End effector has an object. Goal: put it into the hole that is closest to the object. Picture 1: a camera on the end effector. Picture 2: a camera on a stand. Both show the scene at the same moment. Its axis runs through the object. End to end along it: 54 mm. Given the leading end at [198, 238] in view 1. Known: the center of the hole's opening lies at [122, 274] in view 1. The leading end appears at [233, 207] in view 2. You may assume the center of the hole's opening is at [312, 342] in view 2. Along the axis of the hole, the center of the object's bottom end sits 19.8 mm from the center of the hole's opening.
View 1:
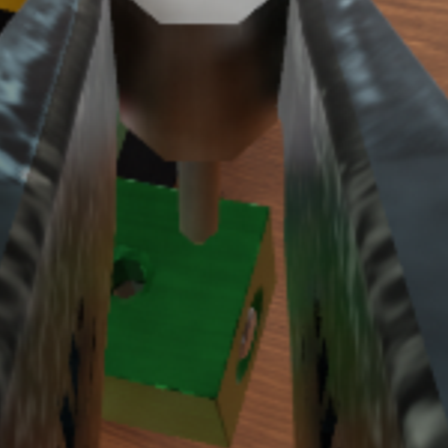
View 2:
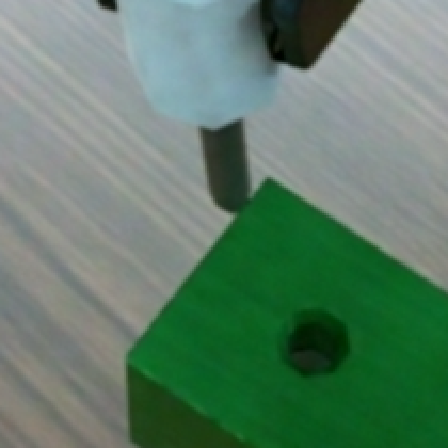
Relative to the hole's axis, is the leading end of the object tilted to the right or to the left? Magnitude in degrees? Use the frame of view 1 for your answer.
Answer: left, 5°

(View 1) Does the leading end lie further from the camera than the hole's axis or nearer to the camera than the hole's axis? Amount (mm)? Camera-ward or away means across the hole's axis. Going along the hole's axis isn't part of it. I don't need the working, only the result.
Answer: nearer, 6.5 mm
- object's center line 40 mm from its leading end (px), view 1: [199, 49]
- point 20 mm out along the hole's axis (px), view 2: [323, 271]
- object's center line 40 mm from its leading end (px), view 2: [205, 14]
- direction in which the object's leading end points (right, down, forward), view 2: [0.08, 0.39, 0.92]
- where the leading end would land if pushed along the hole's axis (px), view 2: [229, 281]
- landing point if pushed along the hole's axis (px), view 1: [211, 297]
